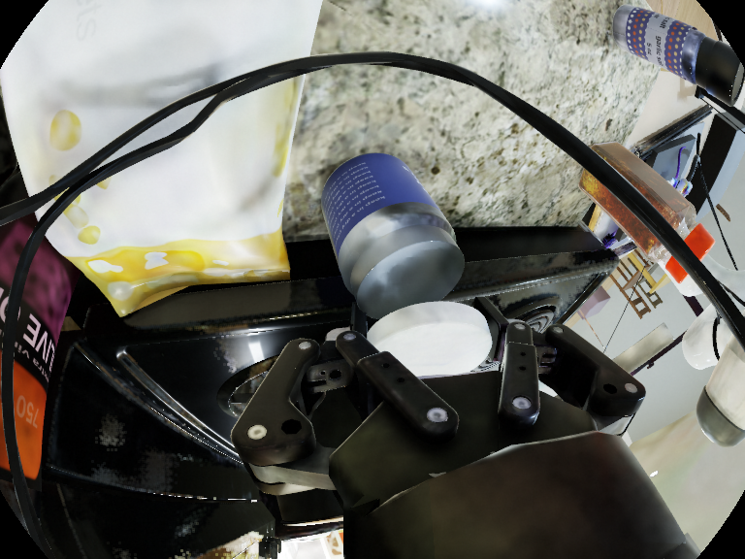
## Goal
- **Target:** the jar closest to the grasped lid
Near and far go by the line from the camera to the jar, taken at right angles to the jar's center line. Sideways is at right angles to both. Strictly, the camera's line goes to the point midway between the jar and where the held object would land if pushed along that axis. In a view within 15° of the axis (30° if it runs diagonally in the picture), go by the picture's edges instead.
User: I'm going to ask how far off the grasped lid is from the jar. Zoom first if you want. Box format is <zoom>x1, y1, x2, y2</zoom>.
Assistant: <zoom>260, 150, 520, 410</zoom>
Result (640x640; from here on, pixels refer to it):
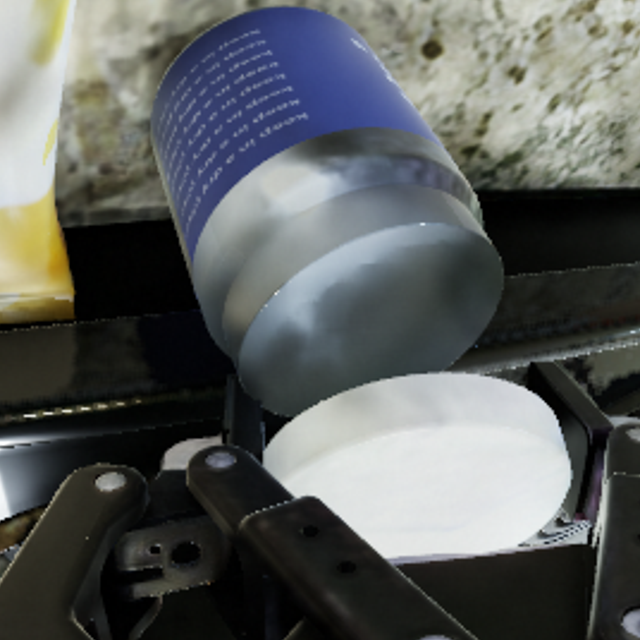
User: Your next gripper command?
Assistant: Tilt the grasped lid's back end 12° right and 11° away from the camera, pivoting on its leading end. Shift the grasped lid 5.9 mm right and 22.3 mm toward the camera. Then push it straight on.
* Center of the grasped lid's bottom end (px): [411, 472]
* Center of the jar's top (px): [378, 335]
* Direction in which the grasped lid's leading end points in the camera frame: [-0.04, -0.71, 0.70]
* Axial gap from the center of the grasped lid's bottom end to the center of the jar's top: 20.6 mm
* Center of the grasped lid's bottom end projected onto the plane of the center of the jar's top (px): [375, 395]
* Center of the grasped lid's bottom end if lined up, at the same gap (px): [419, 419]
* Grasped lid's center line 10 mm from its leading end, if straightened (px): [429, 513]
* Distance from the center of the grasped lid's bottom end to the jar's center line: 23.1 mm
